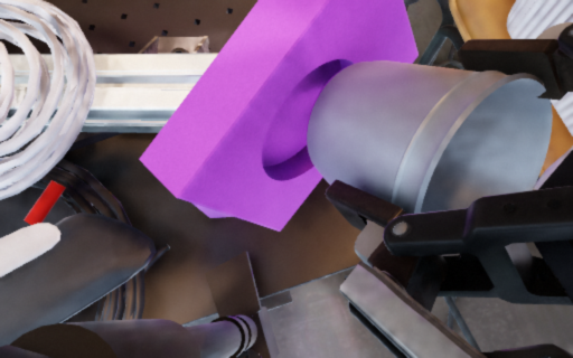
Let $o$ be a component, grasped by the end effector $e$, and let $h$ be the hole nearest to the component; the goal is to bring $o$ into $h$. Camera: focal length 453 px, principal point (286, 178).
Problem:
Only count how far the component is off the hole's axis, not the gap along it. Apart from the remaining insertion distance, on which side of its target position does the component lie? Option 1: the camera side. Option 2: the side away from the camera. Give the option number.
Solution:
2

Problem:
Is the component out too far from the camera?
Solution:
Yes

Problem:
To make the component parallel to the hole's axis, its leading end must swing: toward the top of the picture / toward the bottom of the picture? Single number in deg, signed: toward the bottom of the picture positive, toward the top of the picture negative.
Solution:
-7

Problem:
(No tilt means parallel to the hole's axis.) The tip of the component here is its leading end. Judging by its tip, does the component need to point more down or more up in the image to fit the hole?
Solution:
up

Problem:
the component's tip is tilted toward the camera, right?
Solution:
no

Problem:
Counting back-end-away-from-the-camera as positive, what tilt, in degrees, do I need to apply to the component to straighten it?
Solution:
18 degrees

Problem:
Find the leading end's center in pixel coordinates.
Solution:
(352, 121)

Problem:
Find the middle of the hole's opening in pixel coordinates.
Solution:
(314, 123)

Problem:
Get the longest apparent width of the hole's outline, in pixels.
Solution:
142 px

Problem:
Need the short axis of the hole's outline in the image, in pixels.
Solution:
67 px

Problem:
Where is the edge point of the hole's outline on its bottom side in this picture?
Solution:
(274, 179)

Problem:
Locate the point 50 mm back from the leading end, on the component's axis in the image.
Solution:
(438, 159)

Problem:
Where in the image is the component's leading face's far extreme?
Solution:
(383, 142)

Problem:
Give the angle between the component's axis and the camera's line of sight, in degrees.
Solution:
48°

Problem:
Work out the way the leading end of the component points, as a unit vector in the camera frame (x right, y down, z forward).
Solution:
[-0.57, -0.39, 0.72]

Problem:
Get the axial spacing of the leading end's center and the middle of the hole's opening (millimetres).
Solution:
11.6 mm

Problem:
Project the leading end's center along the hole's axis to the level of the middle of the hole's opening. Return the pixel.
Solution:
(334, 109)

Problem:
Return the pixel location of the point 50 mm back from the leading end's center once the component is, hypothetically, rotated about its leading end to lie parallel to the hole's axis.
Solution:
(441, 182)
